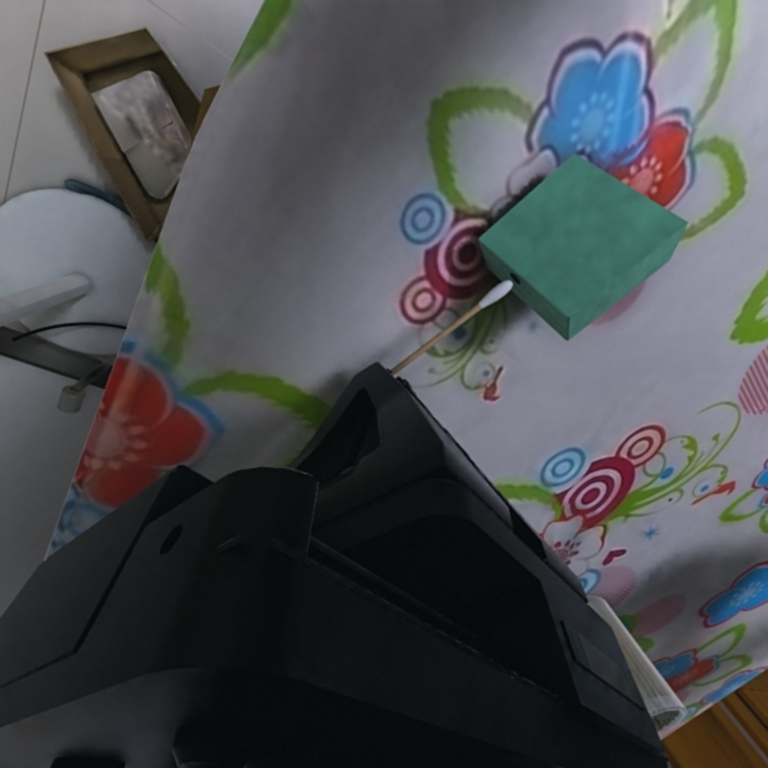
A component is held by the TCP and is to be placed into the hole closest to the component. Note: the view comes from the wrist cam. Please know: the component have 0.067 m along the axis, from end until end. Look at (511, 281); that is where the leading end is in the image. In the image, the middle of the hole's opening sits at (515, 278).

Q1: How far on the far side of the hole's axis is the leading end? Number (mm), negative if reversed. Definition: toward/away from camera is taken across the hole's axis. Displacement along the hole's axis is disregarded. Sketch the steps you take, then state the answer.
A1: Leading end at (511, 281), hole at (515, 278)
Gap along the axis ≈ 2.8 mm
Pushed straight in, it lands at (519, 275)
Its miss has a component of 4.8 px closer to the camera
Scale that way ≈ 0.86 px/mm
Offset = 4.8 / 0.86 = 5.6 mm
=> -5.6
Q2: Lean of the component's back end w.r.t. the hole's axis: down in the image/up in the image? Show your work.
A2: Leading end at (511, 281)
30 mm back along its center line: (435, 339)
If it were straight, that would be at (438, 344)
The difference has a component of 5.4 px up in the image
At about 3.0 px/mm, that's 5.4 / 3.0 = 1.8 mm
Its back end leans asin(1.8 / 30) = 3° that way, so its leading end points down in the image
=> Up
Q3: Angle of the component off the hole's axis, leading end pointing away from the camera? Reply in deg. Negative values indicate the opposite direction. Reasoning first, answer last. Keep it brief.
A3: If it were straight, the component would be seen about 76° from end-on
It's seen about 81° from end-on
Its back end leans 81 - 76 = 5° farther from the camera, so its leading end points closer to the camera
=> -5
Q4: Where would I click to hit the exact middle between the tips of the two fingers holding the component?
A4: (377, 382)
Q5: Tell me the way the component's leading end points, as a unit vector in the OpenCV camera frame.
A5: [0.78, -0.58, -0.24]
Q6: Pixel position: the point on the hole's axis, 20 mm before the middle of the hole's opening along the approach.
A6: (467, 318)
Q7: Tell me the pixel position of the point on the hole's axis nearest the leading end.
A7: (508, 284)
